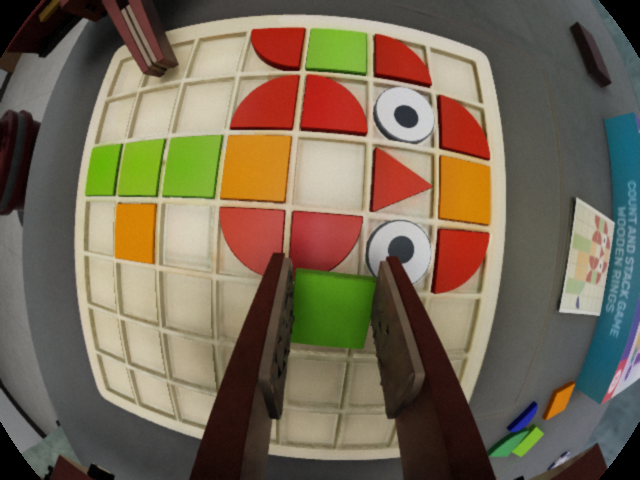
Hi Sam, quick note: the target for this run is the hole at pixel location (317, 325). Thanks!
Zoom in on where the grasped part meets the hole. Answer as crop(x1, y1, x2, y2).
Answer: crop(220, 200, 420, 400)
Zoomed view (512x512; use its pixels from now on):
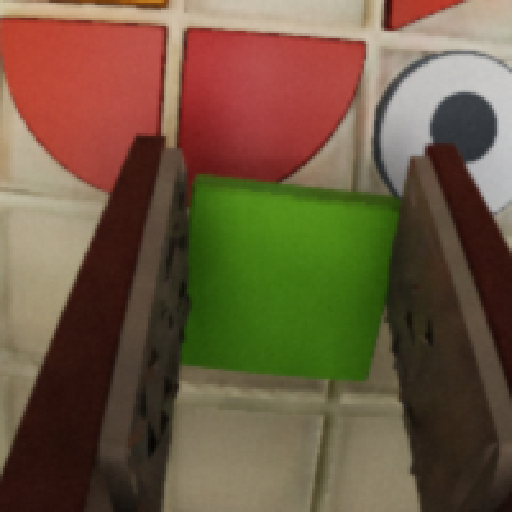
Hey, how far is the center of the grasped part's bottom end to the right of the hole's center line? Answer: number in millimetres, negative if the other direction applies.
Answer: 5.0
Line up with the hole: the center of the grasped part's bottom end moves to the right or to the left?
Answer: Left
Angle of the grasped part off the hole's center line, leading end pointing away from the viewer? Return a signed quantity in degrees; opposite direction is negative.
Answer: -10
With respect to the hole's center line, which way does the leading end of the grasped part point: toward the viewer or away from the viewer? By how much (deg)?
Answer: Toward, 10°
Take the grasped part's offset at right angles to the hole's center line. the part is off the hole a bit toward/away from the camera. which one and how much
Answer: toward, 10.1 mm
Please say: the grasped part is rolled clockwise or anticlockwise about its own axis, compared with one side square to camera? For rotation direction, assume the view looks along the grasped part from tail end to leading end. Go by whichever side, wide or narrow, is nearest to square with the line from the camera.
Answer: Clockwise
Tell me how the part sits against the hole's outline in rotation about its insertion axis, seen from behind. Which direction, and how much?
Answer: Clockwise, 2 degrees
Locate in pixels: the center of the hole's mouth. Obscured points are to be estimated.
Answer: (250, 321)
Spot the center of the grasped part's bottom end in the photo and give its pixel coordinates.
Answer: (284, 277)
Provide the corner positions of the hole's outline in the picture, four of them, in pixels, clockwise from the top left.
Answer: (168, 227), (346, 242), (326, 403), (159, 389)
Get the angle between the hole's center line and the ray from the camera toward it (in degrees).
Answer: 21°
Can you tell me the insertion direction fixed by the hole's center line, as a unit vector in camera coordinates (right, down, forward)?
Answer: [0.01, -0.04, 1.00]
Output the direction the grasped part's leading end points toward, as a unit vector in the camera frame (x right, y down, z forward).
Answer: [0.00, -0.20, 0.98]
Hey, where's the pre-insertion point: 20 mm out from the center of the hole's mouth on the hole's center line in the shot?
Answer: (247, 379)
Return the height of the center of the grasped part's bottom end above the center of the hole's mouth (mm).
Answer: 10.4 mm
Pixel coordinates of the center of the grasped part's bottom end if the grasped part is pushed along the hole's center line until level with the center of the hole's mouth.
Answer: (282, 256)
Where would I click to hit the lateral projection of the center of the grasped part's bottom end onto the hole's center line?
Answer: (249, 348)
